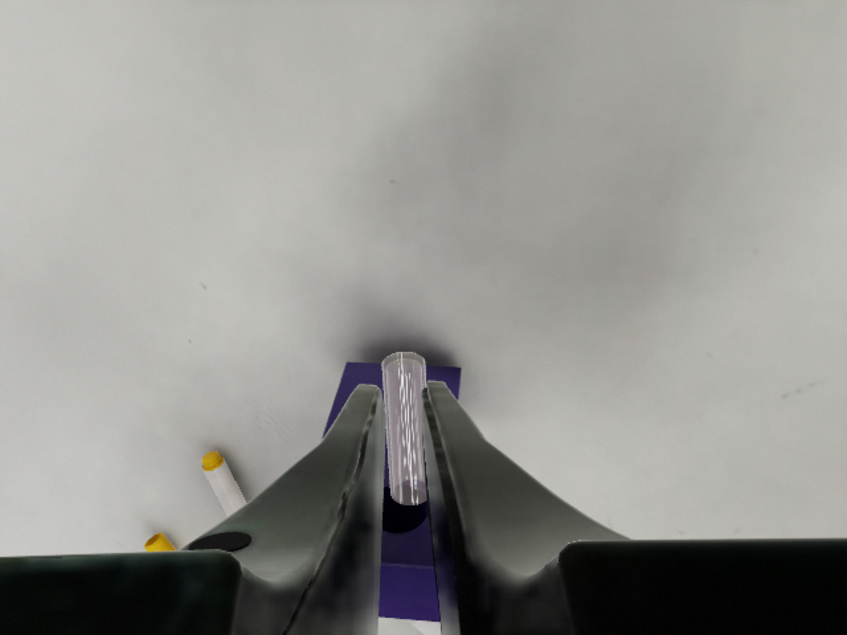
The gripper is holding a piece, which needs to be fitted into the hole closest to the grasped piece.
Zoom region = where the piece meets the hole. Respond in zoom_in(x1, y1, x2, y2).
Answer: zoom_in(320, 360, 540, 580)
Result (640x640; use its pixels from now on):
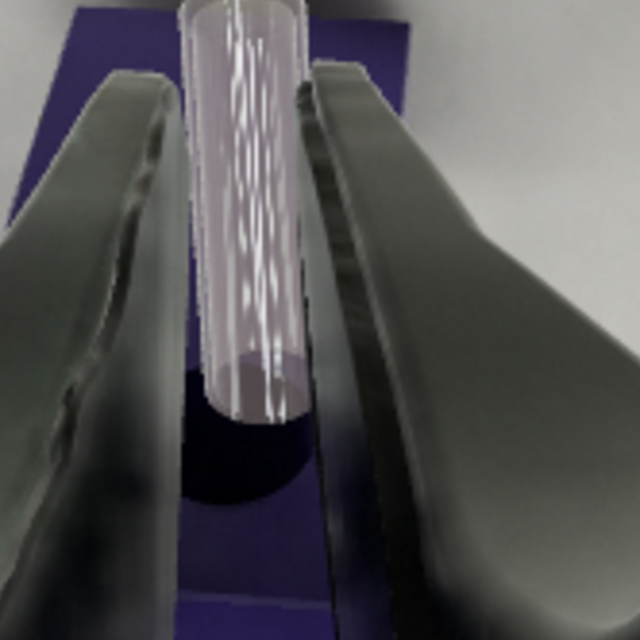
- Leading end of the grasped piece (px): x=265, y=383
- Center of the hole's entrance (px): x=226, y=431
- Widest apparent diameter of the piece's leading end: 121 px
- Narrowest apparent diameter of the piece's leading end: 80 px
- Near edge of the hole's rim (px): x=229, y=504
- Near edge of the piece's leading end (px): x=268, y=424
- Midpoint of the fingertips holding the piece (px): x=242, y=48
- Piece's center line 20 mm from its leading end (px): x=252, y=175
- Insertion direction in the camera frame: [0.02, 0.83, 0.56]
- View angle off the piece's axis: 50°
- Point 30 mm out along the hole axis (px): x=209, y=146
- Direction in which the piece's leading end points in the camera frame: [0.04, 0.90, 0.43]
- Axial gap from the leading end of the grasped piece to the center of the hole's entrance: 2 mm
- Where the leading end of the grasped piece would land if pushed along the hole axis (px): x=266, y=399

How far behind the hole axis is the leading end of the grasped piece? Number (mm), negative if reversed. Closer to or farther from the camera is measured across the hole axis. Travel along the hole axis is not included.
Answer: 3

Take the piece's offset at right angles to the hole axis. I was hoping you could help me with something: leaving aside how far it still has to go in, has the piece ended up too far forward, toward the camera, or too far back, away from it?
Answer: back

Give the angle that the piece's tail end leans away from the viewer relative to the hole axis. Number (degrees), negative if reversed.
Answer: 8

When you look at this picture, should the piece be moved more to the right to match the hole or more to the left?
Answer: left

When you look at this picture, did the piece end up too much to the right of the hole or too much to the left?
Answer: right
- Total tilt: 8°
